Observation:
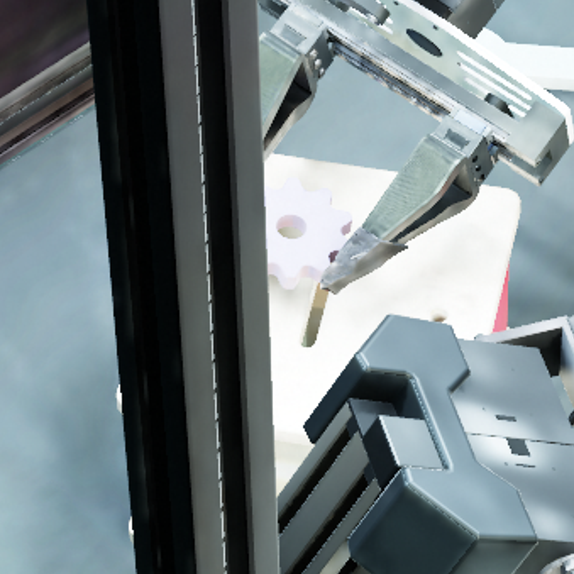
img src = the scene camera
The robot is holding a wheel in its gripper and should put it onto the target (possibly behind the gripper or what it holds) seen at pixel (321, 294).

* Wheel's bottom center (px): (289, 238)
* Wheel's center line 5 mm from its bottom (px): (290, 231)
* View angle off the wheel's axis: 38°
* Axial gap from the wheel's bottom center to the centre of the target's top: 31.3 mm
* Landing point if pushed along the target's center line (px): (291, 284)
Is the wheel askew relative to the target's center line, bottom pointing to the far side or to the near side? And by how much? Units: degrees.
2° to the far side
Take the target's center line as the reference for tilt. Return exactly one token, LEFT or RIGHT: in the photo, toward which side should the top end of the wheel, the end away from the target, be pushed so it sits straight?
LEFT
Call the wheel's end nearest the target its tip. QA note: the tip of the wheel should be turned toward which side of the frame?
Right
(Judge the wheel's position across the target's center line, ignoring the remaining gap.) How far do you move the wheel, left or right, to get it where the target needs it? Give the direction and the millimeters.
12.9 mm right
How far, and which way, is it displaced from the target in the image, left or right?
12.9 mm left
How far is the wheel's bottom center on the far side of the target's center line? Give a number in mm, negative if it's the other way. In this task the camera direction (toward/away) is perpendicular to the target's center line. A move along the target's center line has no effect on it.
6.4
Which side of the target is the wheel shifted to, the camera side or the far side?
The far side, 6.4 mm.
